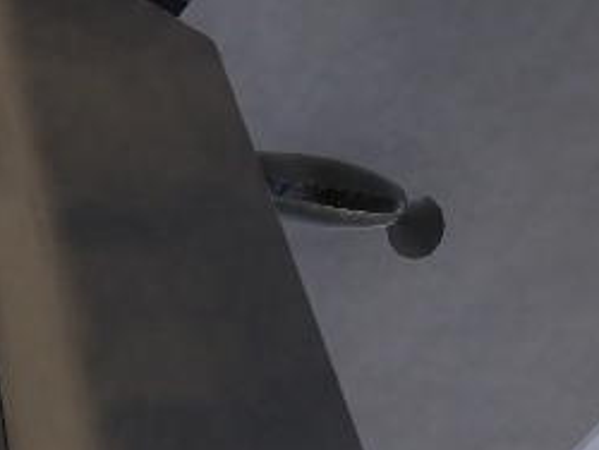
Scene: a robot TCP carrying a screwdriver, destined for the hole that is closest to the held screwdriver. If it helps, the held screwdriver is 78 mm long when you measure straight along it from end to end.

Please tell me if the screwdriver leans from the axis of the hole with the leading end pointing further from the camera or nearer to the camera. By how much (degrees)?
0 deg
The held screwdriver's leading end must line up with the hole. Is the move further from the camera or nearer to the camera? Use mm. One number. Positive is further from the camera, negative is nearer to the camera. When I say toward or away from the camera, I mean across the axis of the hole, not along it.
3
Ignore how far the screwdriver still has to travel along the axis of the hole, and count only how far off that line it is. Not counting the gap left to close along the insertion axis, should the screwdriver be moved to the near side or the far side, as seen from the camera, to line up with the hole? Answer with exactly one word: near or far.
far
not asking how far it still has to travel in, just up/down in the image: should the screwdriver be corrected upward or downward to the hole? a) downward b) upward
a
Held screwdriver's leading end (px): (387, 203)
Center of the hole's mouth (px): (415, 226)
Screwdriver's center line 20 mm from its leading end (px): (285, 184)
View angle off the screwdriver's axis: 30 deg
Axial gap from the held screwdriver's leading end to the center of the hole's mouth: 13 mm
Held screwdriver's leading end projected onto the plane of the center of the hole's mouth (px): (440, 214)
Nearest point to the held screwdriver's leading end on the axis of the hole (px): (360, 216)
